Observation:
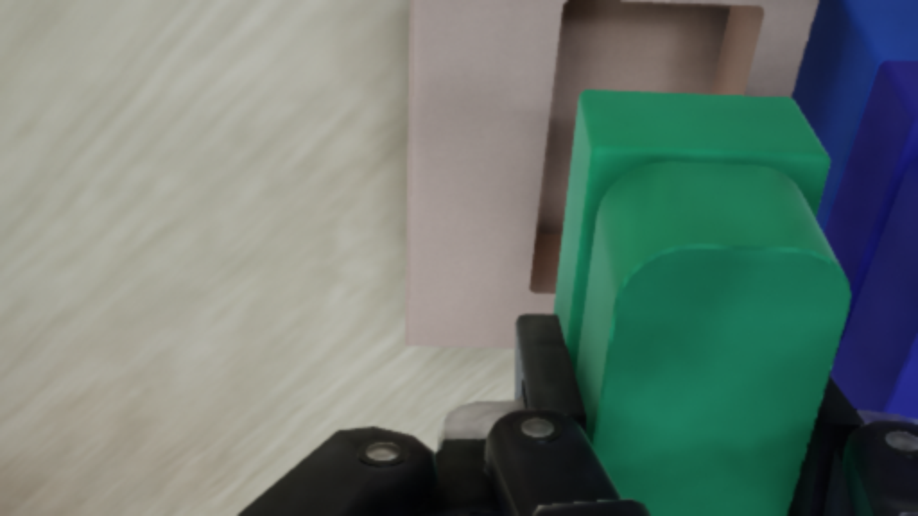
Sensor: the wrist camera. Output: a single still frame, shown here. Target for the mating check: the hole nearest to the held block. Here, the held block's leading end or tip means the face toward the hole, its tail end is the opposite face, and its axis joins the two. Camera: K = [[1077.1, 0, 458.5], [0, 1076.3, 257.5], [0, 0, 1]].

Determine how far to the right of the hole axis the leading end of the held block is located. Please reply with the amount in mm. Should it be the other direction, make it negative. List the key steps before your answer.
Leading end at (656, 272), hole at (635, 164)
Gap along the axis ≈ 29.6 mm
Pushed straight in, it lands at (632, 164)
Its miss has a component of 2.5 px left
Scale that way ≈ 5.63 px/mm
Offset = 2.5 / 5.63 = 0.4 mm
Final answer: -0.4

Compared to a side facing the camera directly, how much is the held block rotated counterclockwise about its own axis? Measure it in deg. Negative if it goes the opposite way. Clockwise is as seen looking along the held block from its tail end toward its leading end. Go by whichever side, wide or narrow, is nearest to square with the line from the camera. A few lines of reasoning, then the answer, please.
Across its leading end, its midline runs from (557, 269) to (754, 276)
Square to the camera, that would run from (560, 297) to (755, 247)
So it's rolled about 20° clockwise
Final answer: -20

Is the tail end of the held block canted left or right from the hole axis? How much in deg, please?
right, 1 deg

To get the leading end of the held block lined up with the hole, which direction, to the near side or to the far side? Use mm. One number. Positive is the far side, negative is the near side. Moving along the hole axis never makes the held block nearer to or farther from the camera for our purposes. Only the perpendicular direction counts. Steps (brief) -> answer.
Leading end at (656, 272), hole at (635, 164)
Gap along the axis ≈ 29.6 mm
Pushed straight in, it lands at (632, 164)
Its miss has a component of 0.7 px to the near side
Scale that way ≈ 4.44 px/mm
Offset = 0.7 / 4.44 = 0.2 mm
Final answer: +0.2

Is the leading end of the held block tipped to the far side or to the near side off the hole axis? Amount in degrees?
far side, 7 deg

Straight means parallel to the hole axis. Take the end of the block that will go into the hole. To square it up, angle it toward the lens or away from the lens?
Toward the lens

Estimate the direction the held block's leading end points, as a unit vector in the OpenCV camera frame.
[0.00, -0.55, 0.83]

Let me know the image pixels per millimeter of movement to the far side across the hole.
4.4
